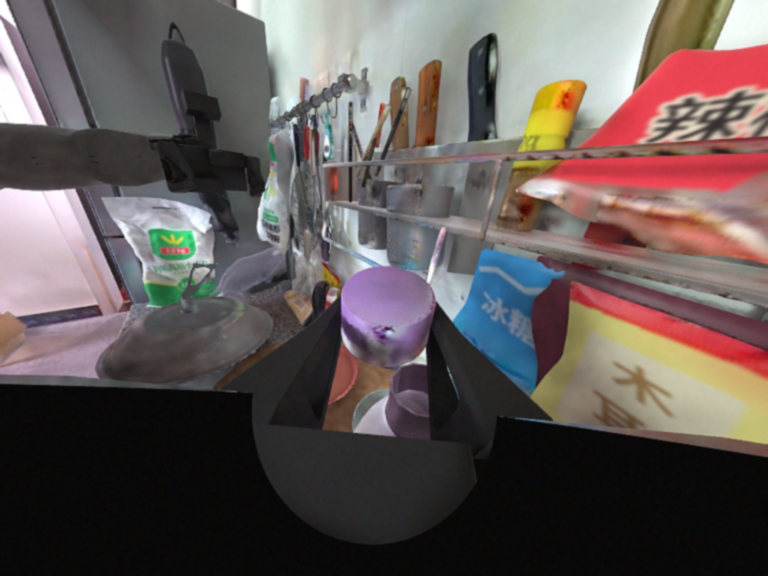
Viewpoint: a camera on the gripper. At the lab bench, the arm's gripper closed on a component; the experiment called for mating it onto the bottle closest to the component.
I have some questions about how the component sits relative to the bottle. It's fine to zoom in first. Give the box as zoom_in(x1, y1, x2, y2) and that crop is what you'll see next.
zoom_in(230, 250, 480, 500)
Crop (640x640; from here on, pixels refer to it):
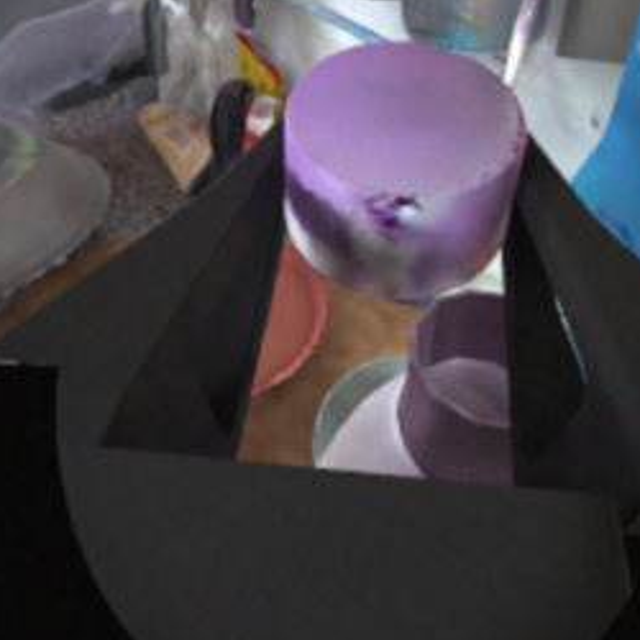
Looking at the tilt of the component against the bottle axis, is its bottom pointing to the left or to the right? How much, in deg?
left, 2°
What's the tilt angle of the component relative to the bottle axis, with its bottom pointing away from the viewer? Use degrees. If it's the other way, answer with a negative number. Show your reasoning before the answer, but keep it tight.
If it were straight, the component would be seen about 56° from end-on
It's seen about 41° from end-on
Its top leans 56 - 41 = 15° toward the viewer, so its bottom points away from the viewer
Answer: +15
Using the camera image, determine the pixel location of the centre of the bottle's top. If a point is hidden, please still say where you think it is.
(494, 350)
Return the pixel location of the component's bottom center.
(396, 201)
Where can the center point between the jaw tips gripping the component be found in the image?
(401, 140)
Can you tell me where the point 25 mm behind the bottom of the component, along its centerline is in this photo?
(406, 116)
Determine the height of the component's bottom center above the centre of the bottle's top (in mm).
40.6 mm
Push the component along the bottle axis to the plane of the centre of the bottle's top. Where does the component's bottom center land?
(382, 336)
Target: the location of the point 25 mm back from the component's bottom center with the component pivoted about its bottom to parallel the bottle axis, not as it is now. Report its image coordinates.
(407, 98)
